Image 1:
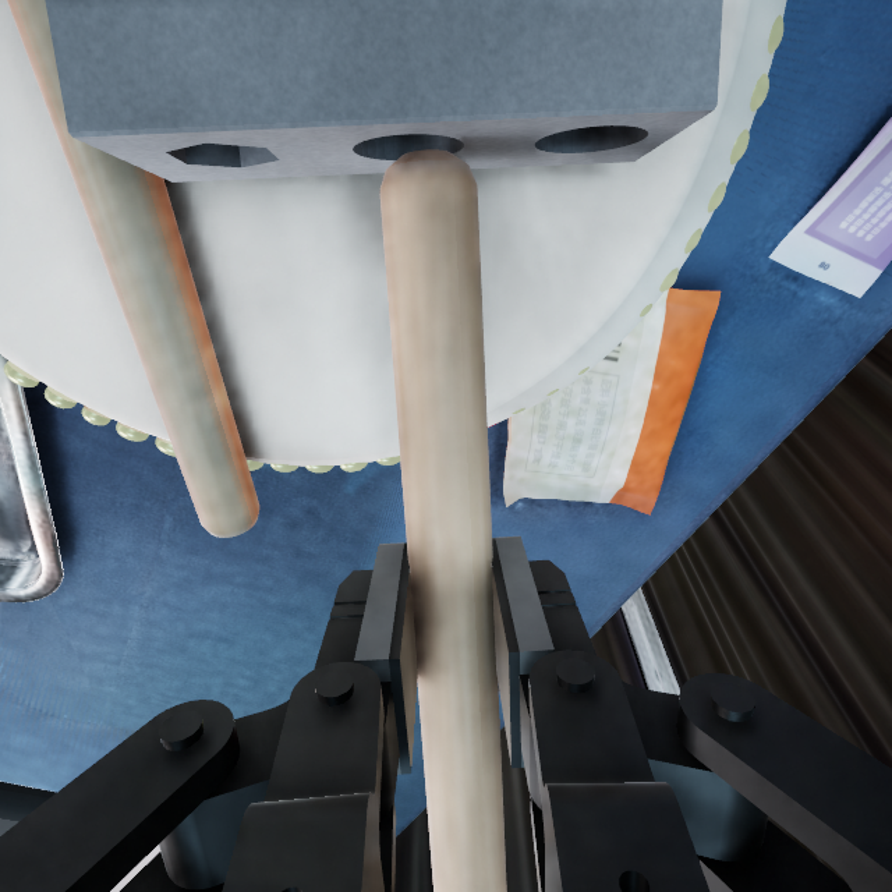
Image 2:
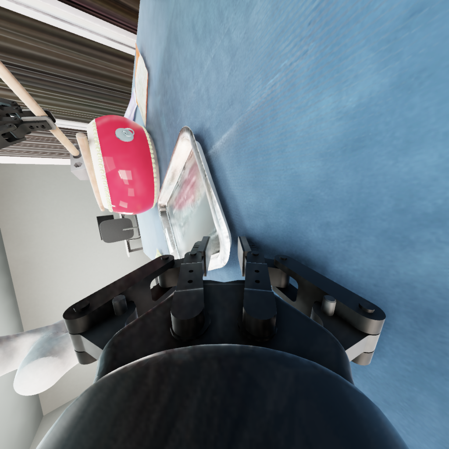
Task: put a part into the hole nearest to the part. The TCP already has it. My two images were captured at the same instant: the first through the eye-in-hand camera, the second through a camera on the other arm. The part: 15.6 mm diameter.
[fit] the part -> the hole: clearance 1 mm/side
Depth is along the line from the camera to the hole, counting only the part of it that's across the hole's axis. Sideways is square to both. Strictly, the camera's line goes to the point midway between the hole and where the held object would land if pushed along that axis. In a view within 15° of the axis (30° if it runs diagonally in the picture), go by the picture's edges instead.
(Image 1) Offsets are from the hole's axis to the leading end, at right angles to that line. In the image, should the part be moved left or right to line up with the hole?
Left
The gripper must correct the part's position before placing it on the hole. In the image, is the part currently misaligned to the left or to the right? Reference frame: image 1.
To the right
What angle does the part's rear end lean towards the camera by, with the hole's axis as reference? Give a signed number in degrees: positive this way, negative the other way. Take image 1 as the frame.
0
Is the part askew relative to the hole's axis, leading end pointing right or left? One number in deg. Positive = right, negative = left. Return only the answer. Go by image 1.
-1
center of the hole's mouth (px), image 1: (408, 148)
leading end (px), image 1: (426, 155)
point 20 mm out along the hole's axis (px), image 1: (416, 279)
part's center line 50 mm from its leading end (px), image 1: (444, 459)
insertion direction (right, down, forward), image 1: [-0.05, -0.97, -0.24]
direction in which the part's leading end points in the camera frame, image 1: [-0.06, -0.97, -0.24]
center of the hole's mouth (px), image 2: (77, 155)
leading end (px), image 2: (76, 154)
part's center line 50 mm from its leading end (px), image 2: (58, 134)
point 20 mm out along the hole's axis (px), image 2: (70, 148)
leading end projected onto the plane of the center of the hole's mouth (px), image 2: (77, 154)
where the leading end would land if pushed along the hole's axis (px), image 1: (426, 147)
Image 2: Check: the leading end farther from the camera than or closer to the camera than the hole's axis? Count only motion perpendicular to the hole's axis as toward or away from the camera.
farther
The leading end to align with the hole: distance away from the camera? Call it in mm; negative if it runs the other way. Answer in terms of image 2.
-2.6
